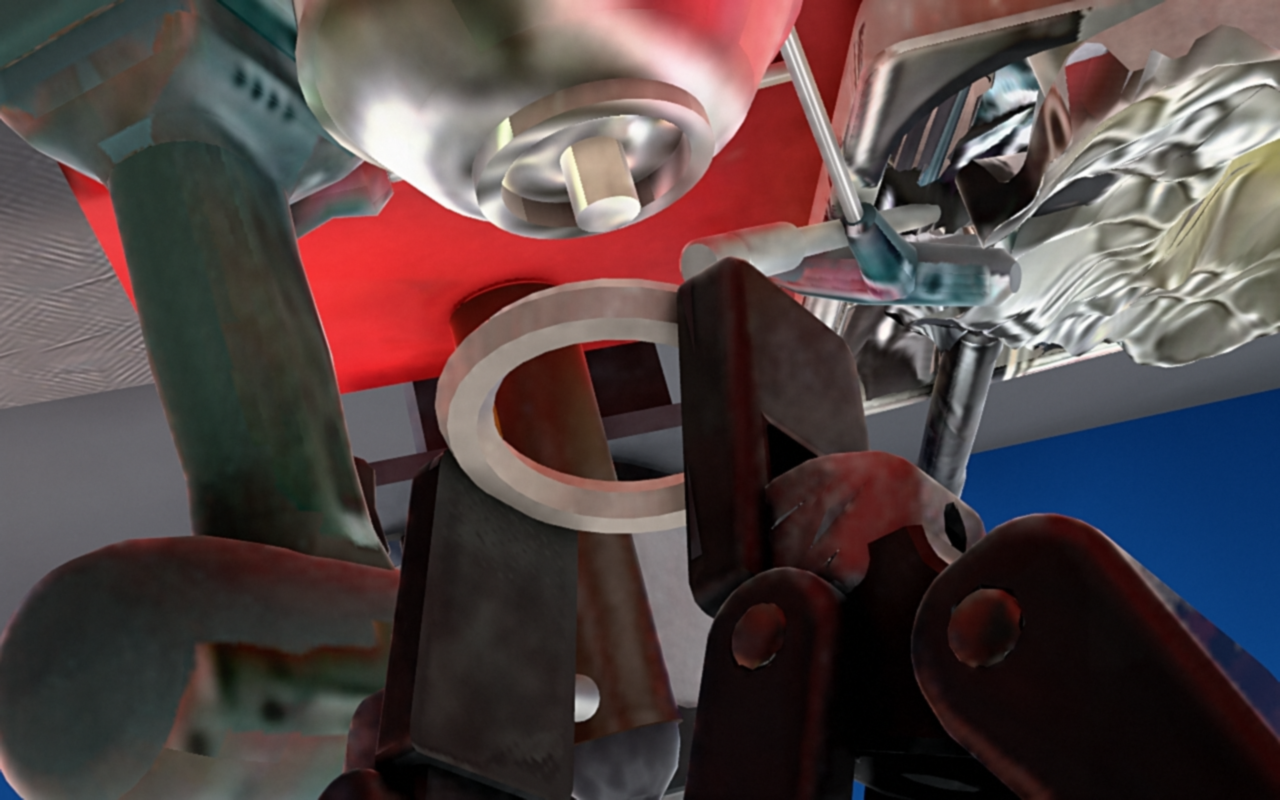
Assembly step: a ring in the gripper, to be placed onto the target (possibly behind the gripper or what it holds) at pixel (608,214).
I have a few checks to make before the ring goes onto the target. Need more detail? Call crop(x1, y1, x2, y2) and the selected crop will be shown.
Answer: crop(340, 110, 900, 670)
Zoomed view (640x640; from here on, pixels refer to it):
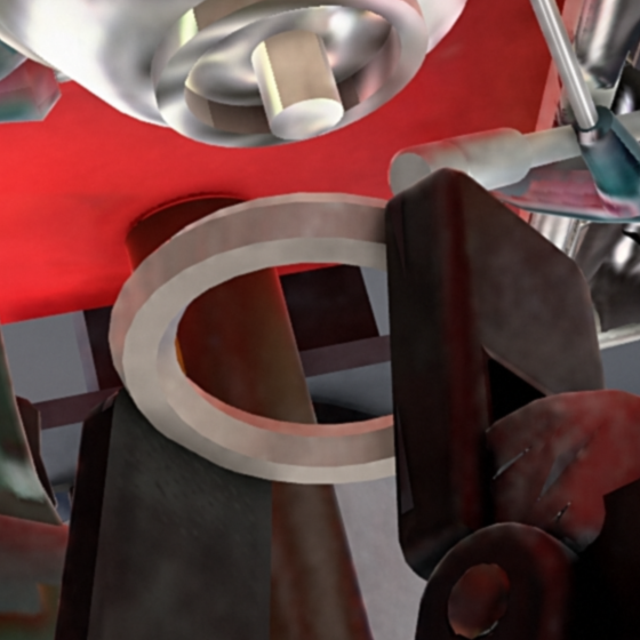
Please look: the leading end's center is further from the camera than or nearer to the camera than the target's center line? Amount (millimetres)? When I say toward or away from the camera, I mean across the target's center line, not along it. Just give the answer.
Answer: 0.6 mm nearer
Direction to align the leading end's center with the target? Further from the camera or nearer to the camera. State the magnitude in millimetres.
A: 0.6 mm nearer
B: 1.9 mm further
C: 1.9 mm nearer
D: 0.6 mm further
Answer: D
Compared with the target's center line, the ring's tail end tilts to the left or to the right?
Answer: left
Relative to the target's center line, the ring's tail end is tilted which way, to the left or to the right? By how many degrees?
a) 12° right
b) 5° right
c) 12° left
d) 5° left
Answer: c
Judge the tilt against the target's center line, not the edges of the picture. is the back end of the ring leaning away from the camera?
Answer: no
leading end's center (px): (320, 330)
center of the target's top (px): (307, 119)
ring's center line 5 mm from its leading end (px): (320, 369)
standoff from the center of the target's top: 23.6 mm
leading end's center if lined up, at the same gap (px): (364, 320)
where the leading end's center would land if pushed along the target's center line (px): (265, 128)
